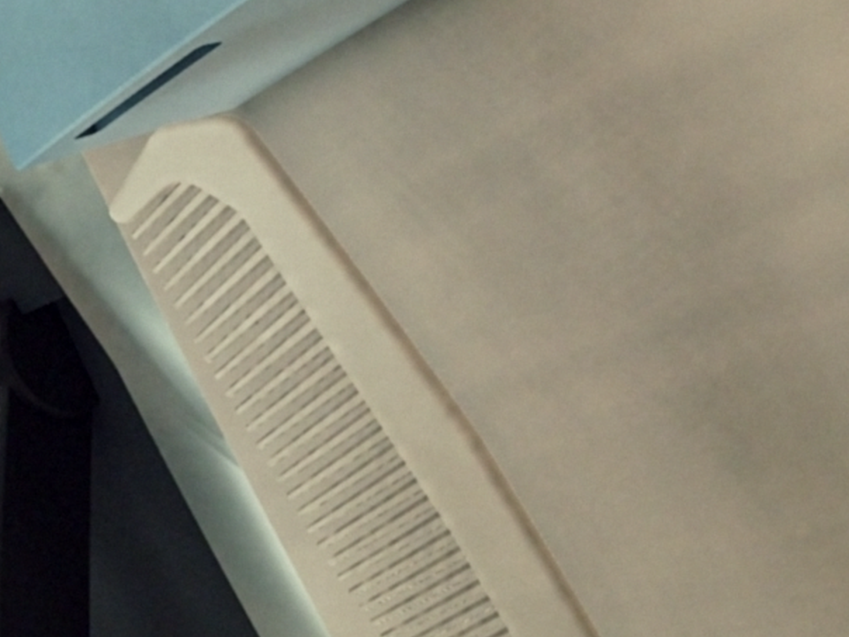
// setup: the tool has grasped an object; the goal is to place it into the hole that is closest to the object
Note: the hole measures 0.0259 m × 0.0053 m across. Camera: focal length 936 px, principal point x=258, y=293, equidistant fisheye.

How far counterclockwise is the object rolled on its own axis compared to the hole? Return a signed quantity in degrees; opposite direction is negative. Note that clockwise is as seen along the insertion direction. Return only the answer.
-9
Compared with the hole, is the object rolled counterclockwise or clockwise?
Clockwise
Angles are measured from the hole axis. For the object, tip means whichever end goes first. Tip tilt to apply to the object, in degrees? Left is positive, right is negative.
-5°
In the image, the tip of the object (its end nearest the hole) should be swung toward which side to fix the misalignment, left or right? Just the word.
right
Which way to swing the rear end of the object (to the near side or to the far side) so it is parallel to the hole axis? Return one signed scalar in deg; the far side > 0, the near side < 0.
3
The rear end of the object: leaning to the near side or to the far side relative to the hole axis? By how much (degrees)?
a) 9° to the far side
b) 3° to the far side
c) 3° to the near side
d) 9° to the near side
c
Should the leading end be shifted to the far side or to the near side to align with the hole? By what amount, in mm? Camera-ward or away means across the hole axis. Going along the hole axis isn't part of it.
Far side, 3.7 mm
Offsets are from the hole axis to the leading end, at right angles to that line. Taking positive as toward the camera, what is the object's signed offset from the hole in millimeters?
+3.7 mm
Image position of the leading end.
x=158, y=130
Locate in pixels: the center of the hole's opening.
x=144, y=92
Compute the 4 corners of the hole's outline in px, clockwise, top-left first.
x=70, y=141, x=200, y=45, x=226, y=40, x=97, y=133
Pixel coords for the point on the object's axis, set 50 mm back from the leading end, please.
x=374, y=478
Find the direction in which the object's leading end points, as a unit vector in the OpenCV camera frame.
[-0.53, -0.85, 0.01]
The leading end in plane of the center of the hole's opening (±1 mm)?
No
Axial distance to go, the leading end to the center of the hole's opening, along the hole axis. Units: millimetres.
5.8 mm
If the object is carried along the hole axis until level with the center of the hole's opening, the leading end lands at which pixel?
x=138, y=88
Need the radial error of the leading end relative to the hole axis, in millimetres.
3.7 mm
